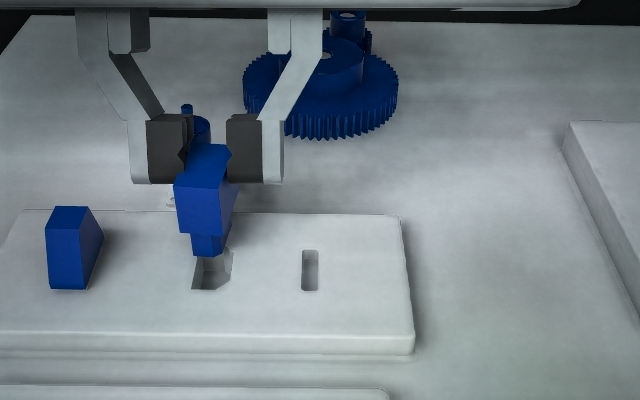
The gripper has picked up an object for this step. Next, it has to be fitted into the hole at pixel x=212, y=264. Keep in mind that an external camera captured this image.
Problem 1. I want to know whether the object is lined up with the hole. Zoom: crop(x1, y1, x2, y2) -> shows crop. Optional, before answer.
crop(120, 130, 310, 320)
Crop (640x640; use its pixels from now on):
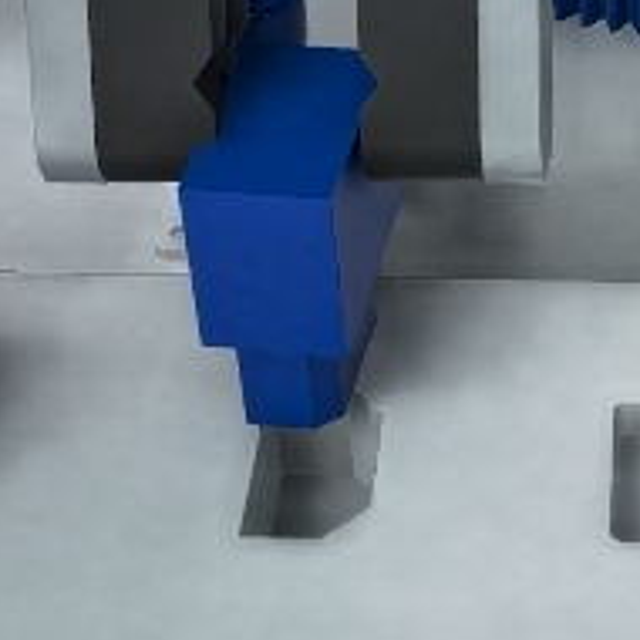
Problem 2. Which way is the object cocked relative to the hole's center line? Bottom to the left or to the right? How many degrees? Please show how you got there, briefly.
Bottom at [315, 364]
20 mm back along its center line: [294, 178]
If it were straight, that would be at [297, 180]
The difference has a component of 3.2 px to the left
At about 12.35 px/mm, that's 3.2 / 12.35 = 0.3 mm
Its rear end leans asin(0.3 / 20) = 1° that way, so its bottom points to the right
=> right, 1°
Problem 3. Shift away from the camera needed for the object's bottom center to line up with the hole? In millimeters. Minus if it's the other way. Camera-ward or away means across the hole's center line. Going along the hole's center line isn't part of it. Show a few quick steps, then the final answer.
Bottom at [315, 364], hole at [311, 454]
Gap along the axis ≈ 0.4 mm
Pushed straight in, it lands at [316, 368]
Its miss has a component of 85.5 px further from the camera
Scale that way ≈ 7.85 px/mm
Offset = 85.5 / 7.85 = 10.9 mm
=> -10.9
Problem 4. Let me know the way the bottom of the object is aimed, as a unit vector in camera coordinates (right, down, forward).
[0.00, 0.79, 0.61]
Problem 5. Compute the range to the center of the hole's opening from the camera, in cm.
20.3 cm
